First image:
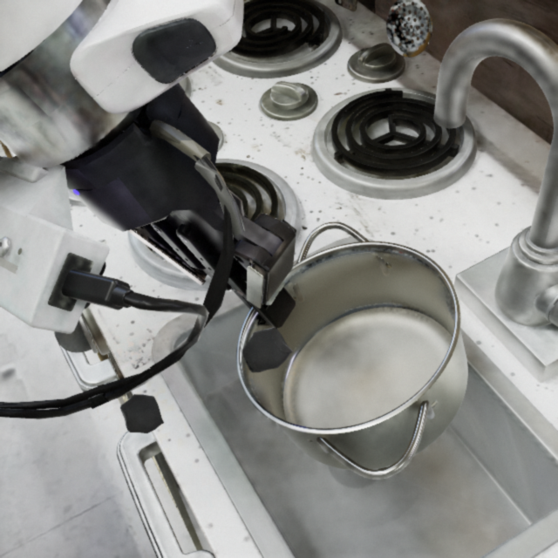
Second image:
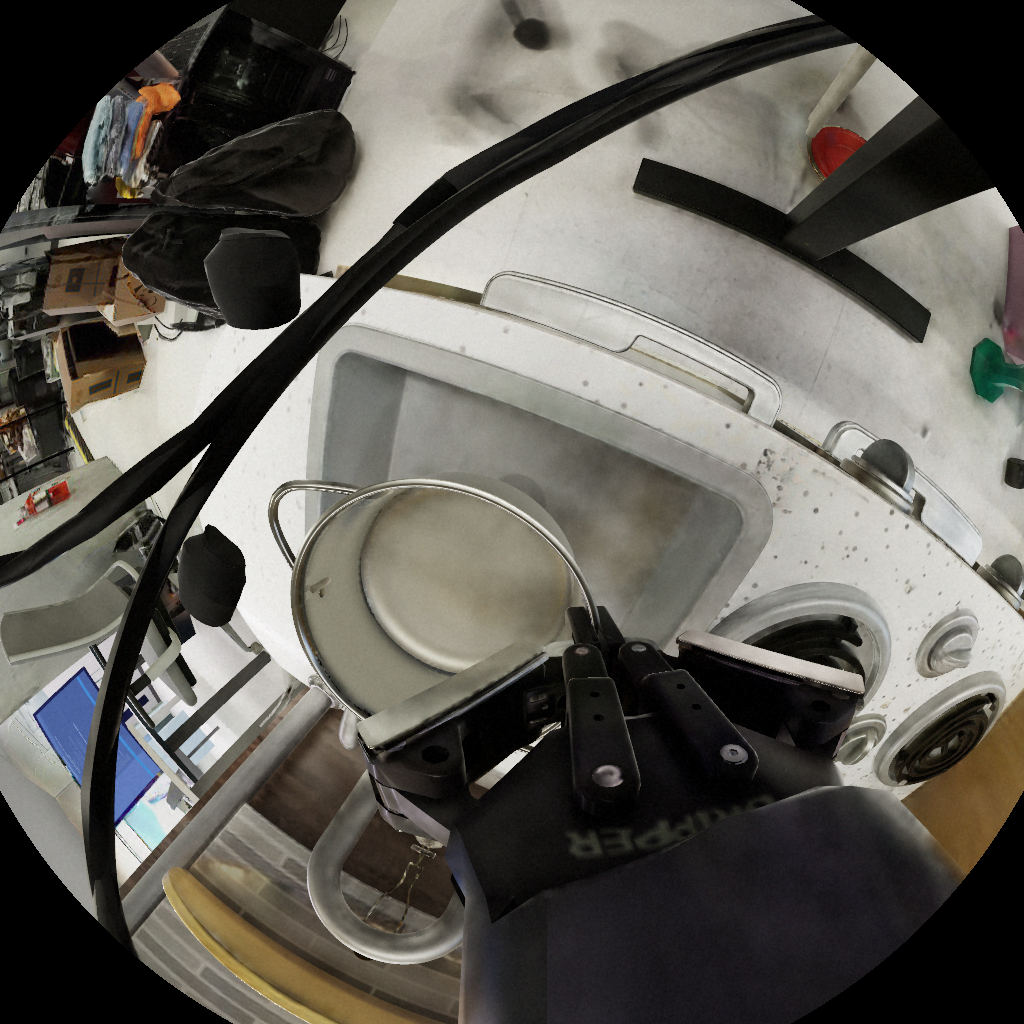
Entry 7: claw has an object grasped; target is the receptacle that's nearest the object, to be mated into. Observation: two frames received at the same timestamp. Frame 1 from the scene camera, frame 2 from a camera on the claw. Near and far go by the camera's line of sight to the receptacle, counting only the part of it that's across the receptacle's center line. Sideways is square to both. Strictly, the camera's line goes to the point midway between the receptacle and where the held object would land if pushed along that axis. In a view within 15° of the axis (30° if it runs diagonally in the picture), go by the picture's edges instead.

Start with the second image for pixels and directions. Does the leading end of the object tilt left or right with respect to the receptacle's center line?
Left
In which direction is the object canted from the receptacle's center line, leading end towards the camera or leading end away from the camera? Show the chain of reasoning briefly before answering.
If it were straight, the object would be seen about 42° from end-on
It's seen about 27° from end-on
Its tail end leans 42 - 27 = 15° towards the camera, so its leading end points away from the camera
Answer: Away
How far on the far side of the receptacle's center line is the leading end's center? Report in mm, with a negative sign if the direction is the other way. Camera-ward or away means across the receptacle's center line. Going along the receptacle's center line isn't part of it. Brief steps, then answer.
The second image: leading end at x=464, y=581, receptacle at x=480, y=550
The first image: leading end at x=372, y=386, receptacle at x=354, y=408
Let g be the gap along the axis, d the offset away from the second image's camera, and s the offset to the right in the second image
s ≈ 3.8 mm
In the second image it looks 18.2 mm out along the axis: 0.61 g + 0.8 d - 0.01 s = 18.2
In the first image it looks 11.1 mm across the axis (right is positive): 0.97 d - 0.25 s = 11.1
Solving: g = 13.6 mm, d = 12.4 mm
Answer: 12.4
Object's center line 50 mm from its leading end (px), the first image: x=348, y=340
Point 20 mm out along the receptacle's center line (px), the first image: x=354, y=391
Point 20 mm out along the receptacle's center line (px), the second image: x=464, y=568
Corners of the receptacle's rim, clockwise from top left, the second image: x=335, y=346, x=753, y=512, x=608, y=713, x=317, y=567
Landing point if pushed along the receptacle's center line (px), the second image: x=474, y=568
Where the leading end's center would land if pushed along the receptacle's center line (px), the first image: x=372, y=398
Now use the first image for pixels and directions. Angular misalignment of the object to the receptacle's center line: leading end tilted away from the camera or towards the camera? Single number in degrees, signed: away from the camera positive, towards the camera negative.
0
